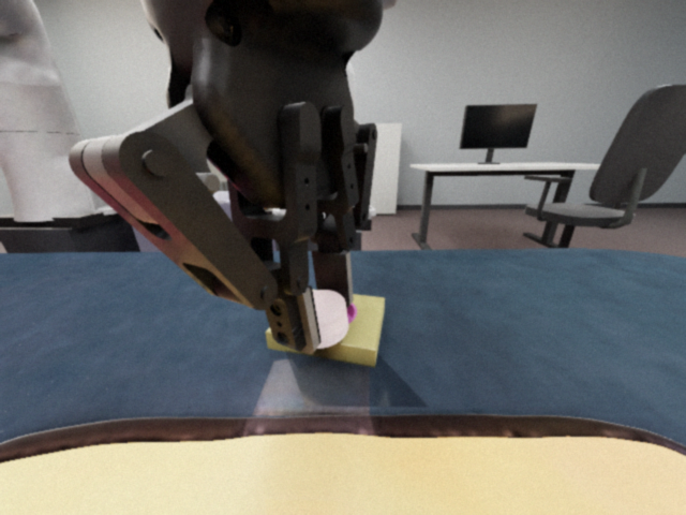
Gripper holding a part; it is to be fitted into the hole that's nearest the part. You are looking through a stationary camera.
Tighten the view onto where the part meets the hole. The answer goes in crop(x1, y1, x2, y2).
crop(220, 240, 380, 400)
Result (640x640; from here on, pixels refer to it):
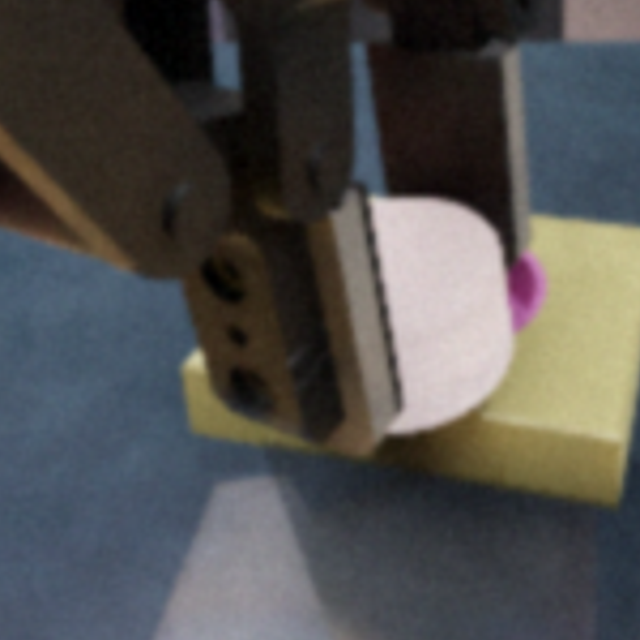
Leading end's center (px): (405, 350)
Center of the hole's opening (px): (434, 284)
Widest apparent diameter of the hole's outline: 205 px
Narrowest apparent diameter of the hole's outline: 119 px
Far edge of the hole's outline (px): (430, 230)
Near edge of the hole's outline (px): (439, 349)
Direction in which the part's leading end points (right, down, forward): [0.10, 0.89, 0.44]
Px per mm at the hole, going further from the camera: 3.4
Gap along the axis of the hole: 3 mm
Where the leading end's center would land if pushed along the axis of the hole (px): (406, 368)
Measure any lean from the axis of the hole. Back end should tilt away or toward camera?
away
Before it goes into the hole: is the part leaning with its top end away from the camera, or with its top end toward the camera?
toward
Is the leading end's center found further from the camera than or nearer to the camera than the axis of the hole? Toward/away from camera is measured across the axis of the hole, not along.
Nearer
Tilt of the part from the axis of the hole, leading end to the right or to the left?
Right
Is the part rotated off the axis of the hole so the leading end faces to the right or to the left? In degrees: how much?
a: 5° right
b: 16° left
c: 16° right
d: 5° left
a
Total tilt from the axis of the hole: 6°
